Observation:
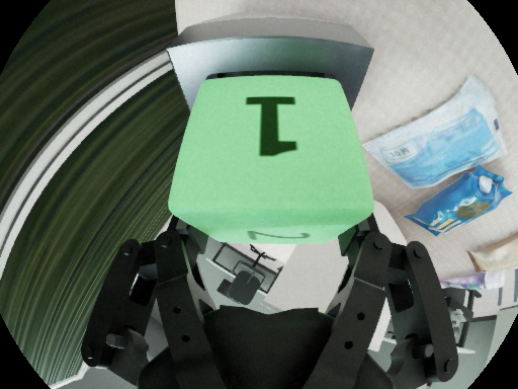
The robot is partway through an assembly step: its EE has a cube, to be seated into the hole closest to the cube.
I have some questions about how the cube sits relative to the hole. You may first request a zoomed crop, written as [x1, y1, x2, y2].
[130, 0, 400, 270]
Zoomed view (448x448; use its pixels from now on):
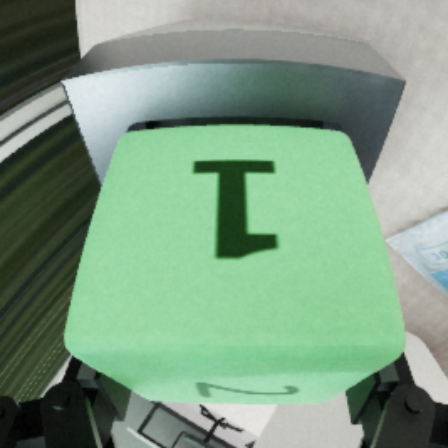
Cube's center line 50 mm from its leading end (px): [238, 321]

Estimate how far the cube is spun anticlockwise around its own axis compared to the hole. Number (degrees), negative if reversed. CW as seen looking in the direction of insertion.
1

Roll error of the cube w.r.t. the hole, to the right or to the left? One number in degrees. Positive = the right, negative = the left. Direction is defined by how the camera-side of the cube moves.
-1
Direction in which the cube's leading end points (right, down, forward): [0.03, -0.93, 0.37]

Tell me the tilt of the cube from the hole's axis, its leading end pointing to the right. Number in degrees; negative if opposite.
1
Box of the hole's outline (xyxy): [123, 124, 352, 251]
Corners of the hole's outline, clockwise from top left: [123, 124], [352, 124], [312, 251], [160, 251]
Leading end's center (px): [237, 199]
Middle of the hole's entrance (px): [238, 195]
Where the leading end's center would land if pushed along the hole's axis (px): [237, 190]
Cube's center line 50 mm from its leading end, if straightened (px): [241, 318]

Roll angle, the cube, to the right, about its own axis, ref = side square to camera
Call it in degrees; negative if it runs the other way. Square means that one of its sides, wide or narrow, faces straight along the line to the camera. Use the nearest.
1
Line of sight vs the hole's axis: 44°

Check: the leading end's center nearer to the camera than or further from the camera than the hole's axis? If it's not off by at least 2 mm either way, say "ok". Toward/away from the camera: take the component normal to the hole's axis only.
Nearer
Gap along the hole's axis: 5.1 mm
